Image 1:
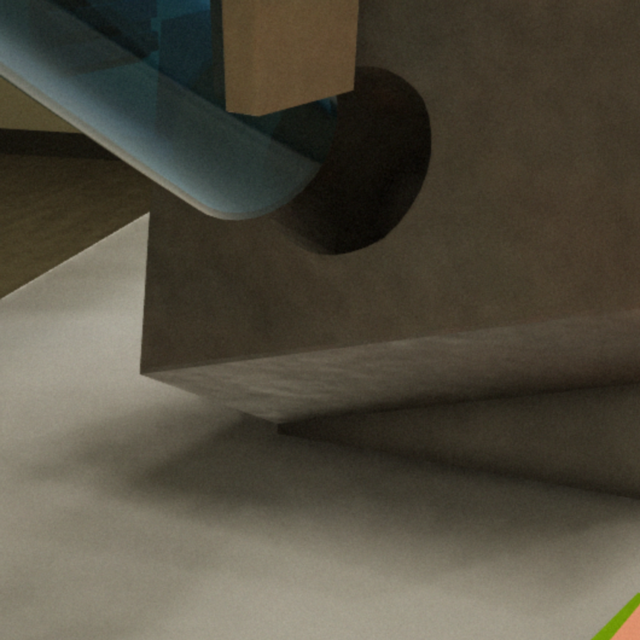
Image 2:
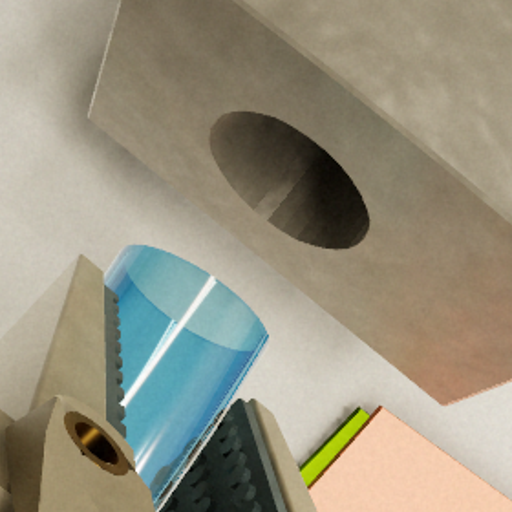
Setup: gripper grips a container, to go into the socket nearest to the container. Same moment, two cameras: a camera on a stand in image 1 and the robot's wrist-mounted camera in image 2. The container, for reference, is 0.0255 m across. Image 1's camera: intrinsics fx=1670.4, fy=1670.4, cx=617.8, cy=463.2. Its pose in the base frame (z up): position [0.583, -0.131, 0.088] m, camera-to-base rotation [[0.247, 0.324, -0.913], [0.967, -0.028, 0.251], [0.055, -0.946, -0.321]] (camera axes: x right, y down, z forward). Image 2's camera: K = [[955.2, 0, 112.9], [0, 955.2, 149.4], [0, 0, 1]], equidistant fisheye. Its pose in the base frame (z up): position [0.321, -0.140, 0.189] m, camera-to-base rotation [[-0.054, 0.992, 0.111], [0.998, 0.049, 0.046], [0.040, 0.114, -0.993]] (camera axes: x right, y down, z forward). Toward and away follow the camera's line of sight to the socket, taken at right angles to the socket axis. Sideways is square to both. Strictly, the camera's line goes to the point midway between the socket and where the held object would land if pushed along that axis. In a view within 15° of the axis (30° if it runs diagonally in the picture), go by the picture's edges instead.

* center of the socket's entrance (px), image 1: (345, 159)
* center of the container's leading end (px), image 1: (250, 127)
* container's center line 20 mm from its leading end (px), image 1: (162, 62)
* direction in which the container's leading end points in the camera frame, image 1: [0.32, 0.20, 0.92]
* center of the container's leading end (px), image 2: (192, 301)
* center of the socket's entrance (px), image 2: (286, 183)
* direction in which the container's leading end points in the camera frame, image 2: [0.56, -0.72, 0.41]
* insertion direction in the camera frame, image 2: [0.63, -0.67, 0.40]
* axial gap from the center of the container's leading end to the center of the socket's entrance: 22.6 mm
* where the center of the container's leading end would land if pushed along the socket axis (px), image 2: (279, 193)
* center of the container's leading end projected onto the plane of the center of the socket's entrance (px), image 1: (345, 185)
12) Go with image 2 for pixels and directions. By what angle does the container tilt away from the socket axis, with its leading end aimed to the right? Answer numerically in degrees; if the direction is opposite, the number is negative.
-5
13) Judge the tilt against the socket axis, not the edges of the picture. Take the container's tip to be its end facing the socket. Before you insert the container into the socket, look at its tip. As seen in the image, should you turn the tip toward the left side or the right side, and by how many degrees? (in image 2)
The right side, 5 degrees
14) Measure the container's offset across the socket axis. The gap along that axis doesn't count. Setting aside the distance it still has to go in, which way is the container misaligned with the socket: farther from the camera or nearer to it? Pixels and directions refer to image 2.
Farther
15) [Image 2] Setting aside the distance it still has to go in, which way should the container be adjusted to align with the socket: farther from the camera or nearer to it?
Nearer
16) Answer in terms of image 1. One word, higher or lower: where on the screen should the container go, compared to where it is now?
higher
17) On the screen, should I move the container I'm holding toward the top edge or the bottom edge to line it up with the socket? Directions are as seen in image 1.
top
